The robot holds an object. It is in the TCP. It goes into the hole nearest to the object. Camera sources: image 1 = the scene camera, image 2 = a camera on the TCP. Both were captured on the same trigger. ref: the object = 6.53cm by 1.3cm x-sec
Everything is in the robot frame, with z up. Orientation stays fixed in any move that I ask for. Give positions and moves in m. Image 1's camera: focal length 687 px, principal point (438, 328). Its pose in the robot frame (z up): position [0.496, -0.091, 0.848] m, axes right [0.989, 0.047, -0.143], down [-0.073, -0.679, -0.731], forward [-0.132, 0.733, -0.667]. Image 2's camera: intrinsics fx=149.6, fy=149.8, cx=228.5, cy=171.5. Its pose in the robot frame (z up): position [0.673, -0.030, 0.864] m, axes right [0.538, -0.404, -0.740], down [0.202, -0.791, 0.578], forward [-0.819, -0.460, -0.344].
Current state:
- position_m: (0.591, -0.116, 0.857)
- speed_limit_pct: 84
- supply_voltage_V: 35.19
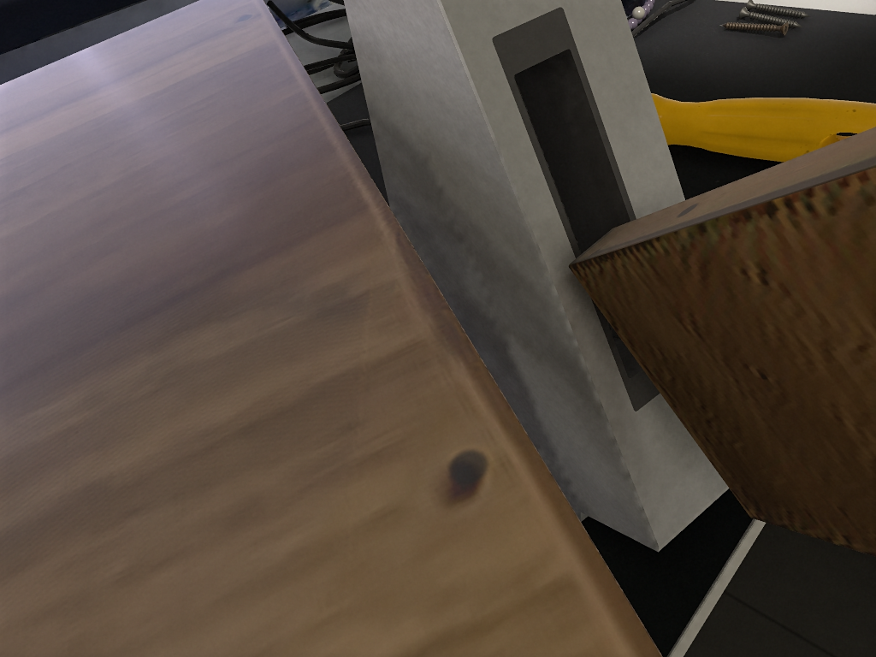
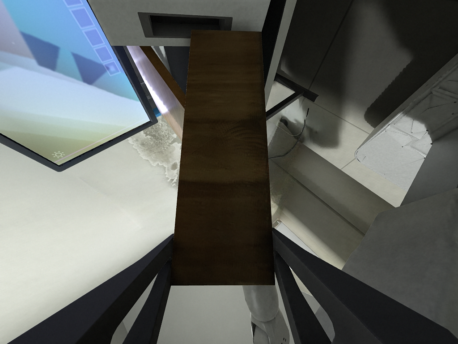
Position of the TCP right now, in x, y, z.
(0.591, -0.116, 0.857)
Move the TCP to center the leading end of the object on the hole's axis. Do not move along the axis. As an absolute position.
(0.583, -0.103, 0.887)
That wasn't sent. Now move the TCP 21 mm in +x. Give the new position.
(0.612, -0.116, 0.857)
